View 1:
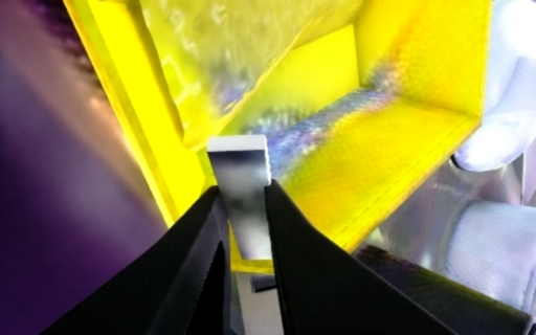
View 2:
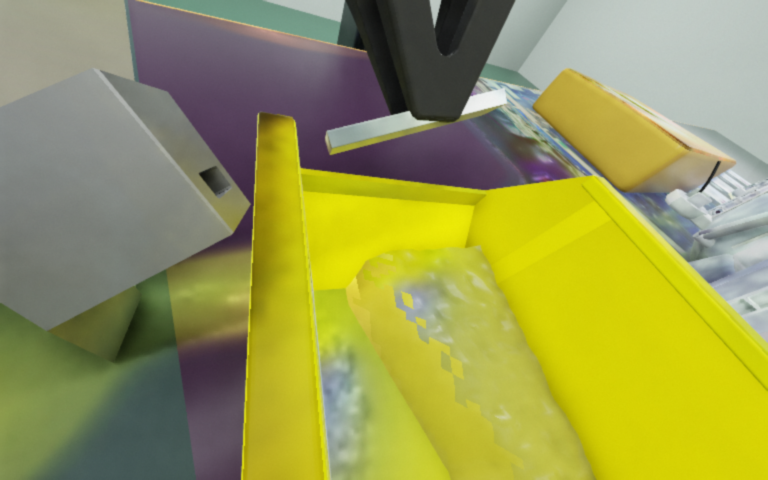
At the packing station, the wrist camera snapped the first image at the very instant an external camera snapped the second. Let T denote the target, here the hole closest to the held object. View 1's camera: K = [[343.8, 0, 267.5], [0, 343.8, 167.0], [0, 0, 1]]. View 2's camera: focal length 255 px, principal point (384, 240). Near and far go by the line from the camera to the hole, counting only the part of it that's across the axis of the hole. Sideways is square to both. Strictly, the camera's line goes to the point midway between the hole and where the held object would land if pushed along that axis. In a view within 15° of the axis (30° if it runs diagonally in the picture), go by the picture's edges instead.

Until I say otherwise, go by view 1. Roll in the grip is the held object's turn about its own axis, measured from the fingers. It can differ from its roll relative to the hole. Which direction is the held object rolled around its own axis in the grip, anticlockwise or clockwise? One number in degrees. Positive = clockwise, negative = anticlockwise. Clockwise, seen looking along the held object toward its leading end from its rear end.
+6

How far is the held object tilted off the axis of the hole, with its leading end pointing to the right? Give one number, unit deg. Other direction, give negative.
+2

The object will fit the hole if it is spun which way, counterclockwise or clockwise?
counterclockwise

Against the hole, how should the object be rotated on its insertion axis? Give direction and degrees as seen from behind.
Anticlockwise 12°

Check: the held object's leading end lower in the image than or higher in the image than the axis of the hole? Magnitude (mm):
higher, 4 mm

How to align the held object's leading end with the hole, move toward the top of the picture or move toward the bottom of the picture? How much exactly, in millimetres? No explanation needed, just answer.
down, 4 mm

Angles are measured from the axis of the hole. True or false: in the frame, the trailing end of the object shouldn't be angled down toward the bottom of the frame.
False

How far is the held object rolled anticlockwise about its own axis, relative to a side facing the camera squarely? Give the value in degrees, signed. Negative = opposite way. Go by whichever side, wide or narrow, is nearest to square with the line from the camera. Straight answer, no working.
-13
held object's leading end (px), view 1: (260, 253)
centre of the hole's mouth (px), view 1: (269, 281)
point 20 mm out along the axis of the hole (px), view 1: (266, 271)
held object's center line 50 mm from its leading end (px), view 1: (240, 157)
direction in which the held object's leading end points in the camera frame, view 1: [0.08, 0.64, 0.77]
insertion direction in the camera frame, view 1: [0.04, 0.47, 0.88]
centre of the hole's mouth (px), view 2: (217, 181)
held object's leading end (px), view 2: (328, 144)
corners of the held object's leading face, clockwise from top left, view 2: (326, 130), (332, 148), (329, 155), (324, 140)
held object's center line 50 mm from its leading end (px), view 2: (479, 105)
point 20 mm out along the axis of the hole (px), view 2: (286, 146)
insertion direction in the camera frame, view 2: [-0.87, 0.49, -0.10]
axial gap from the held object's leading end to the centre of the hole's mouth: 30 mm
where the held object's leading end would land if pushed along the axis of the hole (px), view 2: (228, 194)
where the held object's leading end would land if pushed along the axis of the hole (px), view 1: (265, 271)

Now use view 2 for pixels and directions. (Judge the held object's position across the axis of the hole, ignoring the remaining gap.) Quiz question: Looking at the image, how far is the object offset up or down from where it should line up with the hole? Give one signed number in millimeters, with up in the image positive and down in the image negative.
-4 mm
